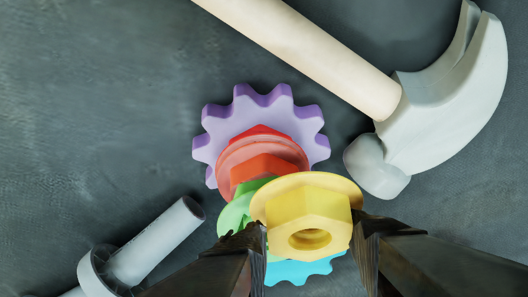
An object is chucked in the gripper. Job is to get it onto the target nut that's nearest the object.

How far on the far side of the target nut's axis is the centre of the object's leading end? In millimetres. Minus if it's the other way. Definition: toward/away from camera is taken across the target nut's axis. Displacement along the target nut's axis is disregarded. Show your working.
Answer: Leading end at (306, 204), target nut at (269, 229)
Gap along the axis ≈ 6.6 mm
Pushed straight on, it lands at (303, 190)
Its miss has a component of 34.3 px closer to the camera
Scale that way ≈ 2.23 px/mm
Offset = 34.3 / 2.23 = 15.4 mm
Final answer: -15.4
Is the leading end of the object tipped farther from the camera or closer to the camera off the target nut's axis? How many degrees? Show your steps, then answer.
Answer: If it were straight, the object would be seen about 44° from end-on
It's seen about 56° from end-on
Its tail end leans 56 - 44 = 12° farther from the camera, so its leading end points closer to the camera
Final answer: closer, 12°
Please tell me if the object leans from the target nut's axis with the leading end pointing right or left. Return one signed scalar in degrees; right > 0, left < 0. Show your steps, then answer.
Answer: Leading end at (306, 204)
10 mm back along its center line: (309, 233)
If it were straight, that would be at (310, 228)
The difference has a component of 1.5 px left
At about 3.45 px/mm, that's 1.5 / 3.45 = 0.4 mm
Its tail end leans asin(0.4 / 10) = 2° that way, so its leading end points right
Final answer: +2
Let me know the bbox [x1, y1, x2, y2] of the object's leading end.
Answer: [249, 169, 363, 234]
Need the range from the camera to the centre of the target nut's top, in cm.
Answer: 16.8 cm
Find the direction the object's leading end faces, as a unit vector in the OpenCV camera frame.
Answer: [-0.07, -0.81, 0.58]
